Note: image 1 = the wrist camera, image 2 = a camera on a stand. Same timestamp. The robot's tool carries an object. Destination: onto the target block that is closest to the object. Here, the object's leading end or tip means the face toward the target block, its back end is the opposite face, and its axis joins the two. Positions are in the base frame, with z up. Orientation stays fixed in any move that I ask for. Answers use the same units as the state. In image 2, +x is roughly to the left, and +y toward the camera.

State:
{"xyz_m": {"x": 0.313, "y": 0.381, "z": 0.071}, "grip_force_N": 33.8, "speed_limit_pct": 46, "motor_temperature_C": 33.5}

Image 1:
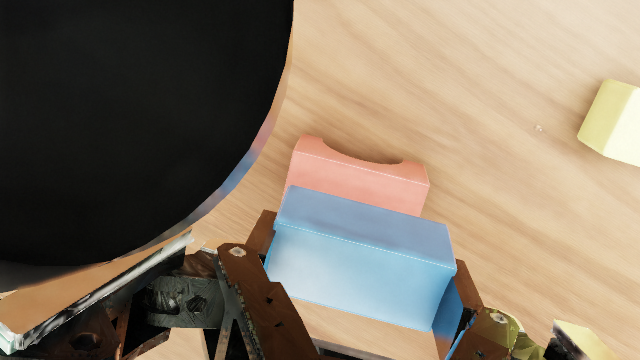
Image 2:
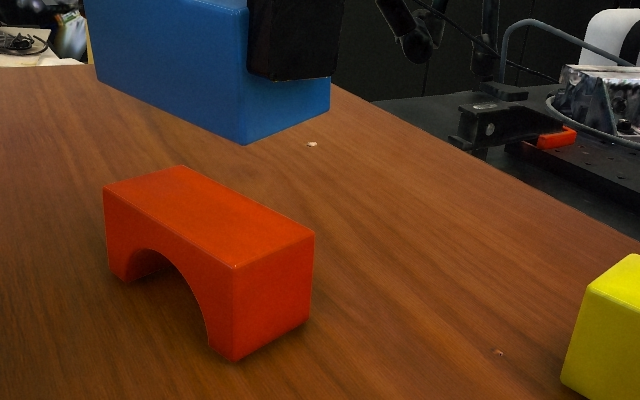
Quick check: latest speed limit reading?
46%
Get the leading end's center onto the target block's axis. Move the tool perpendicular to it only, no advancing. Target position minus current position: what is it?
{"x": 0.001, "y": -0.004, "z": 0.000}
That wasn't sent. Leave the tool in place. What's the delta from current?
{"x": 0.000, "y": 0.000, "z": 0.000}
